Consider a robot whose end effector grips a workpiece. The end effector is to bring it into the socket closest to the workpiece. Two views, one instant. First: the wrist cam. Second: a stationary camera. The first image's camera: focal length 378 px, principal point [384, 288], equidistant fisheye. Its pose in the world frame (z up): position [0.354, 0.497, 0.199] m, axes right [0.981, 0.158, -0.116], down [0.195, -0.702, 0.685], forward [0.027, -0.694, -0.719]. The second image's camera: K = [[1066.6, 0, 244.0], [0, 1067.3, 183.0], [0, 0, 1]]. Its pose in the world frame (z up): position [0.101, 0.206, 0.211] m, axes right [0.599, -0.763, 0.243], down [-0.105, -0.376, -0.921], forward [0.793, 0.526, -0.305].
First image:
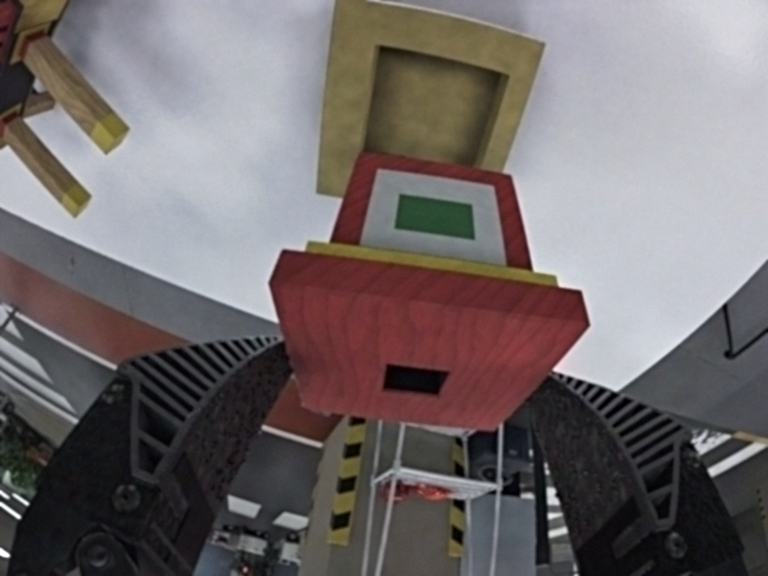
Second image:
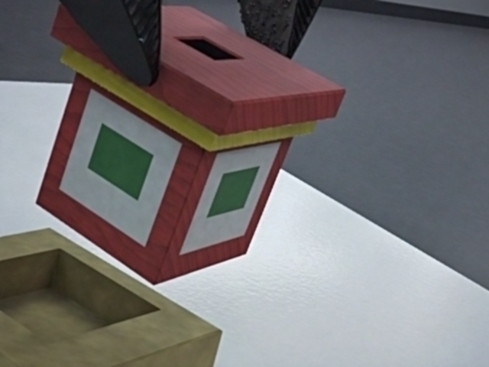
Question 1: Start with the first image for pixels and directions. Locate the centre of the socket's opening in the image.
[429, 118]

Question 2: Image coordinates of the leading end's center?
[425, 220]

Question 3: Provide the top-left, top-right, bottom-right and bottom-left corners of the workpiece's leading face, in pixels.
[358, 151], [512, 174], [476, 275], [355, 258]

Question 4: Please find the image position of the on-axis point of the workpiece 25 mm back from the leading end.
[422, 267]

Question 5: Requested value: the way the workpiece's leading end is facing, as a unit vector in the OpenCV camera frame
[0.12, -0.77, 0.63]

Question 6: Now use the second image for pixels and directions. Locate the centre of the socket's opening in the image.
[55, 291]

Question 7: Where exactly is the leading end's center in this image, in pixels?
[143, 230]

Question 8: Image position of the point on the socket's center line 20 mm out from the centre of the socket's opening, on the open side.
[65, 241]

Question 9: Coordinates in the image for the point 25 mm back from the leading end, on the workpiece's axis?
[166, 166]

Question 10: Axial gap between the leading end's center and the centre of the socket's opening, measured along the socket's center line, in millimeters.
36 mm

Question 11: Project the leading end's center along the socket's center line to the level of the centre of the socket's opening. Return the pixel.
[121, 323]

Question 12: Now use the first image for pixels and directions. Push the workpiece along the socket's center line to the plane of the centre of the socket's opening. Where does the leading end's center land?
[427, 178]

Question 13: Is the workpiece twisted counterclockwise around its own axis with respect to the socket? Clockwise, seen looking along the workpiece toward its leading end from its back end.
yes

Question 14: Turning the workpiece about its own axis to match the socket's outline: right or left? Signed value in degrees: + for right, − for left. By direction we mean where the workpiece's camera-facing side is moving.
+4

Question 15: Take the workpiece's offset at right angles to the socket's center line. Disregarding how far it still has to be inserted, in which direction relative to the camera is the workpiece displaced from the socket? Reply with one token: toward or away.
away

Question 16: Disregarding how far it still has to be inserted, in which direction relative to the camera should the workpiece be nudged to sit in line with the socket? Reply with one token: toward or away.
toward

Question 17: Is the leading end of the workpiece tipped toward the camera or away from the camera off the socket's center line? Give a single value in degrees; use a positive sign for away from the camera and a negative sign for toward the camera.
-7

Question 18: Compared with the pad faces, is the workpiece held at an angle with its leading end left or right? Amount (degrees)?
0°

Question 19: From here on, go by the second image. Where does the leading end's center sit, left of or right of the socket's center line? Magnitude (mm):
26 mm right

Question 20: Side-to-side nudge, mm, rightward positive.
-26 mm

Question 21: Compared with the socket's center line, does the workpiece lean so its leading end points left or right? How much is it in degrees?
6° left

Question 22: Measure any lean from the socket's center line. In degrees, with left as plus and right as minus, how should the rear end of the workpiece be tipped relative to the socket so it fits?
+6°
